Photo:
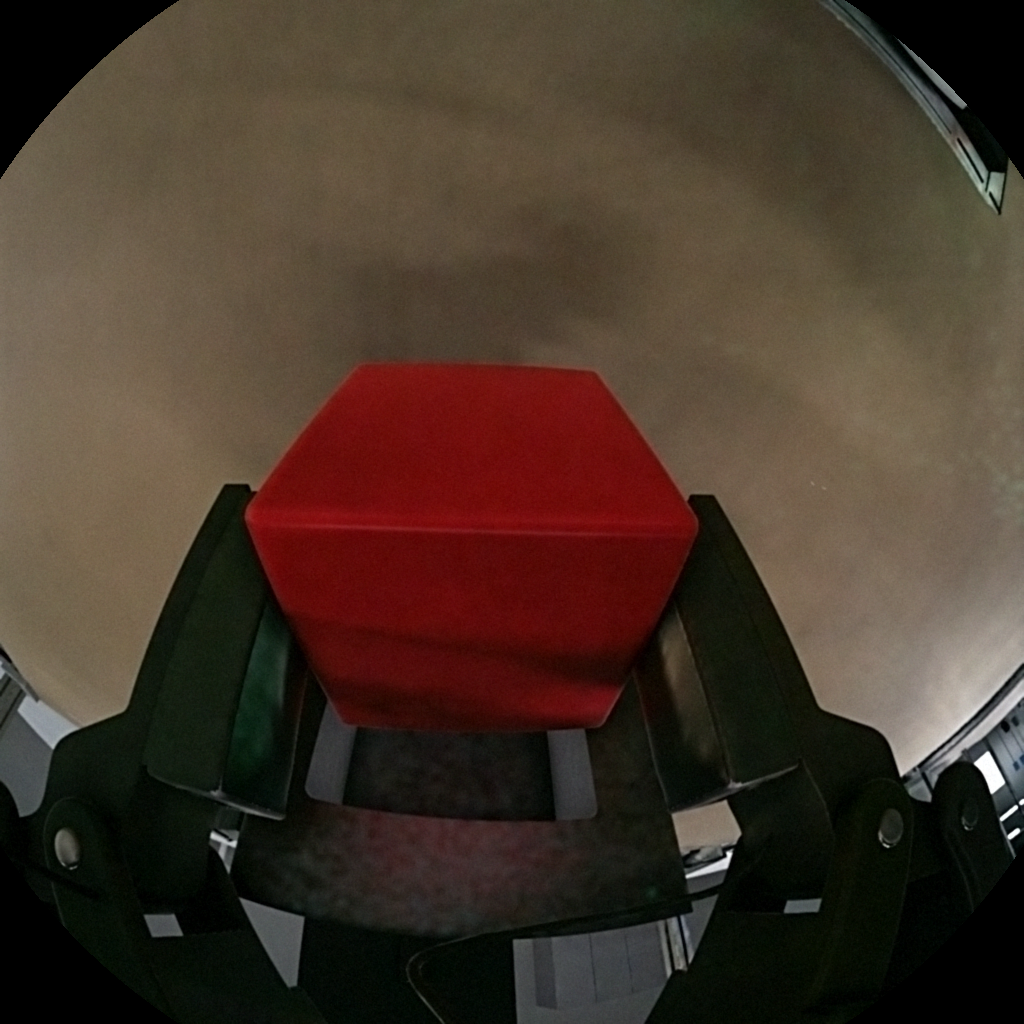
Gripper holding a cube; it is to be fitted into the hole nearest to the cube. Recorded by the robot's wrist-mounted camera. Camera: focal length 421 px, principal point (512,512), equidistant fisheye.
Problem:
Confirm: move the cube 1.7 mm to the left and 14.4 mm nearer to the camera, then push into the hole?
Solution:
Not yet. Swing the cube's back end 4 deg to the right and 5 deg further from the camera, pivoting on its leading end. Then make that move, and slide it straight in.
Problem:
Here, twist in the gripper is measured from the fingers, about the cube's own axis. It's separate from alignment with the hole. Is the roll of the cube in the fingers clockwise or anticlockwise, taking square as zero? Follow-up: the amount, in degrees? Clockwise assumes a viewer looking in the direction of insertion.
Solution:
Clockwise, 1 deg
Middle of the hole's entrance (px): (456,697)
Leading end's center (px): (471,631)
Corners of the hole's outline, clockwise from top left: (360,596), (565,616), (598,817), (302,796)
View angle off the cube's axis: 37 deg
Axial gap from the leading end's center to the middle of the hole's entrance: 4.9 mm
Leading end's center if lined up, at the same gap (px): (457,684)
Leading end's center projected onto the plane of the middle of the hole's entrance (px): (470,645)
